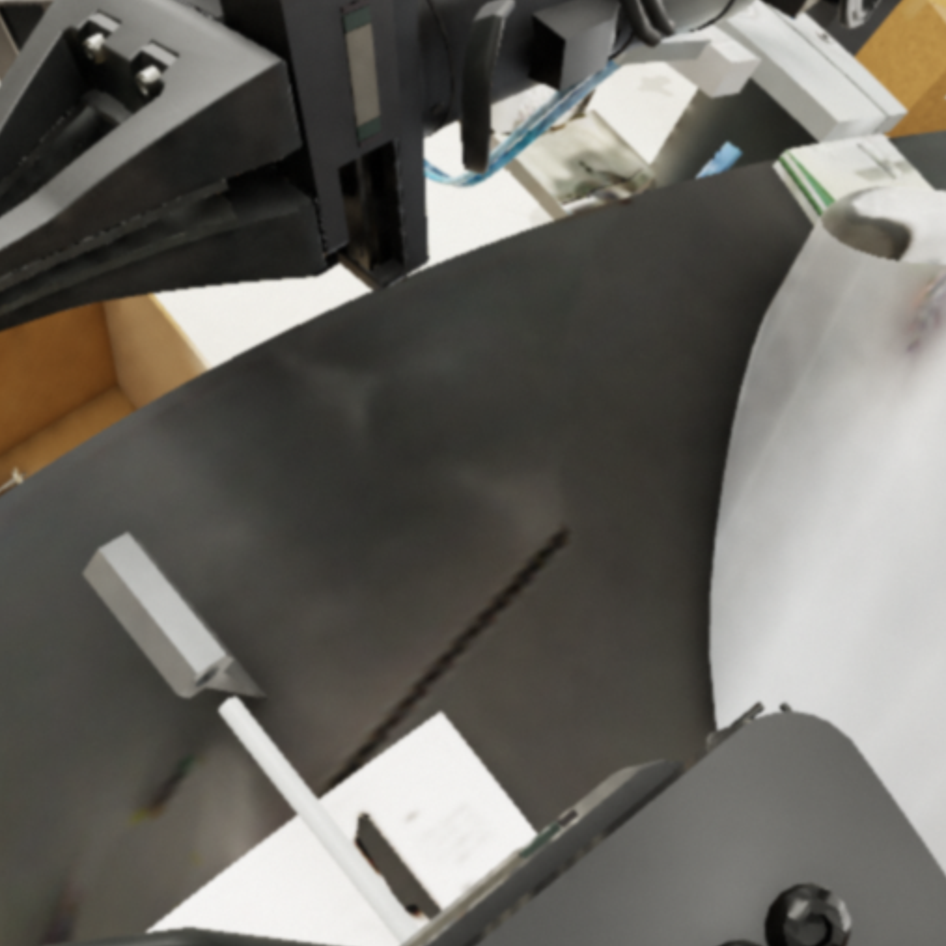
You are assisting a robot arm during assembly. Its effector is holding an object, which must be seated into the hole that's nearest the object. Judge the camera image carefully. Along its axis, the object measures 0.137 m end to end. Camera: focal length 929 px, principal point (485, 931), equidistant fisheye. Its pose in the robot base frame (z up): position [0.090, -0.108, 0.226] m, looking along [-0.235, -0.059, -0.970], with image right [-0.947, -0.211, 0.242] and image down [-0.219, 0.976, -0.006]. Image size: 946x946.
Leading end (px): (228, 705)
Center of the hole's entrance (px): (207, 677)
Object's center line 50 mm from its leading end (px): (387, 907)
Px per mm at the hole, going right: 5.2
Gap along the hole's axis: 0.71 cm
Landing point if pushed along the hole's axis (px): (206, 677)
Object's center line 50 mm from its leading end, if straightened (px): (393, 906)

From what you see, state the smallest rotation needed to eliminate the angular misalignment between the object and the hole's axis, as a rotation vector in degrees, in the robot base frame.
[-8, -11, 3]

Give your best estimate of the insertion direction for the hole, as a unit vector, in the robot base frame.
[0.79, -0.61, 0.00]

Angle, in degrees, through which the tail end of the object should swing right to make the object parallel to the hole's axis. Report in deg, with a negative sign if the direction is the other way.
+1

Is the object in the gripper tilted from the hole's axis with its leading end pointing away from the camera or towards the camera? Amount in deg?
Away, 14°

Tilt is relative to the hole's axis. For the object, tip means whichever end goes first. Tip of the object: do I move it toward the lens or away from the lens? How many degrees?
Toward the lens, 14°
